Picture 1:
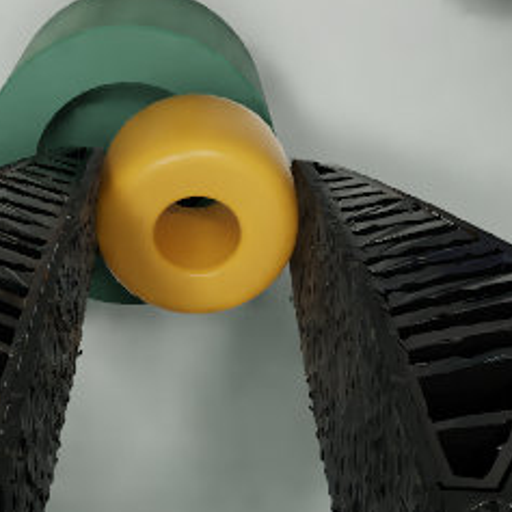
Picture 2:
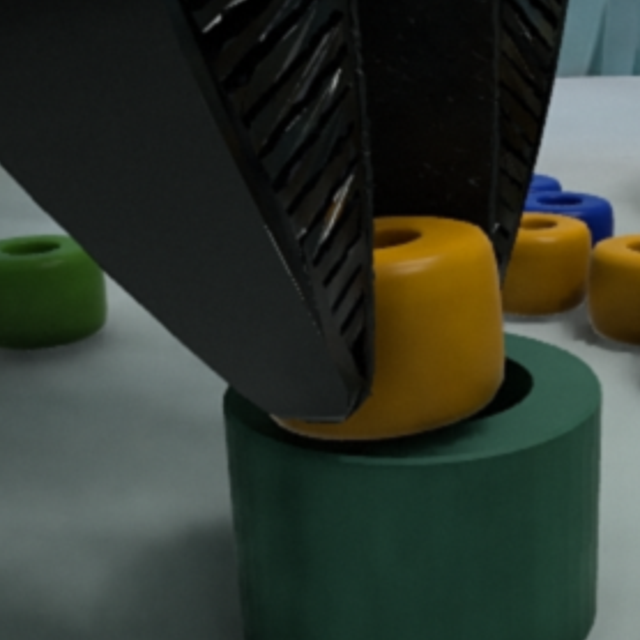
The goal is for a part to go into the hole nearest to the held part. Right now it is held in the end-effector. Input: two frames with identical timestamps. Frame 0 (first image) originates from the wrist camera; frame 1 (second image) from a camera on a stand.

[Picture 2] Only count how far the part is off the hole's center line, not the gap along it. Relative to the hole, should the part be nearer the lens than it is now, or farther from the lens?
Farther

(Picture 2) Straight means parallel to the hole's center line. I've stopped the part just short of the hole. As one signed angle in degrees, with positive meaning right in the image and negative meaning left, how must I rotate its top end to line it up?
4°

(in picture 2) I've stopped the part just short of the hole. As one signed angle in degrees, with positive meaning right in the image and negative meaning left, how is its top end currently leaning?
-4°

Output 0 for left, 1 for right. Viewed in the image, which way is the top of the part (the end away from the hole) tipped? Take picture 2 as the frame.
0

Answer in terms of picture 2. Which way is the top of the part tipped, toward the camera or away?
away

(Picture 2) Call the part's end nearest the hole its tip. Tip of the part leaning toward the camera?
Yes

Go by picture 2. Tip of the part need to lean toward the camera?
No

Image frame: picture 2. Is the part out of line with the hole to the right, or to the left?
left

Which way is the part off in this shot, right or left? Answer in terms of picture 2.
It's off to the left.

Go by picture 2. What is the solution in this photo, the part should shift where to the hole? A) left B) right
B
